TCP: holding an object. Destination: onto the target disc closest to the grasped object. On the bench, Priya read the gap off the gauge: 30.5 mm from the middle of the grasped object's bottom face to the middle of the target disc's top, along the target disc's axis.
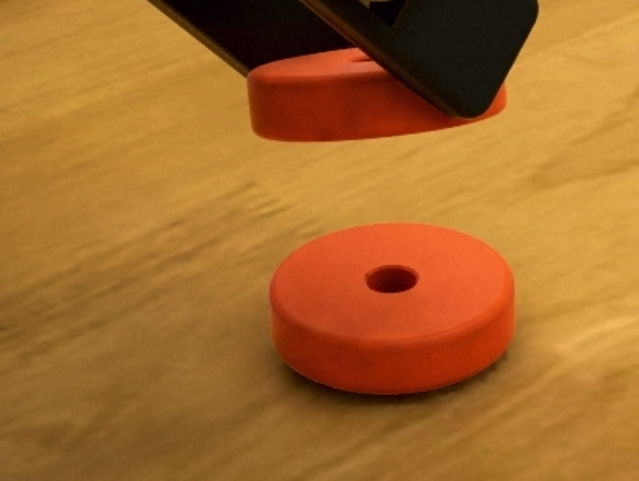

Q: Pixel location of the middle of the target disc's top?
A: (391, 278)
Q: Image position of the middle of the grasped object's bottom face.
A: (380, 122)
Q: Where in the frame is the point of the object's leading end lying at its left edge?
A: (252, 136)
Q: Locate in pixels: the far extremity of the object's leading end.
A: (382, 107)
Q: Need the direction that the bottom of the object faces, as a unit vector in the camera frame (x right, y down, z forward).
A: [0.10, 0.98, 0.15]
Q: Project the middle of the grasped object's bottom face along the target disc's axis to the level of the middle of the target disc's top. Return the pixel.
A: (388, 302)
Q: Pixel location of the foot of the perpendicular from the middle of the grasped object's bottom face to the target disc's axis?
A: (384, 100)
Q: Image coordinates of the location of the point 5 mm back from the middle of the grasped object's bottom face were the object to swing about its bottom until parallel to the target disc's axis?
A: (379, 92)
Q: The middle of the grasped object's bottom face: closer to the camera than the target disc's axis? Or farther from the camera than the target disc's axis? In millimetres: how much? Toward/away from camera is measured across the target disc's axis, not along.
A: 7.1 mm closer
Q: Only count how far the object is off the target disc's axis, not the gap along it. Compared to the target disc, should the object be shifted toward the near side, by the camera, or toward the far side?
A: Toward the far side, 7.1 mm.
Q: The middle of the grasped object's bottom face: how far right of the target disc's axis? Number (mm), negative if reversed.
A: -0.7
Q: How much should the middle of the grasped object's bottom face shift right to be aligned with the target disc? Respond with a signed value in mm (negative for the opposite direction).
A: 0.7
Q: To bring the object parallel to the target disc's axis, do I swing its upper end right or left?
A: Right
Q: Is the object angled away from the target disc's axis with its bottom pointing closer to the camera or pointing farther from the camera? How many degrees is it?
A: 20° closer
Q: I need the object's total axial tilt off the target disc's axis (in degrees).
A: 21
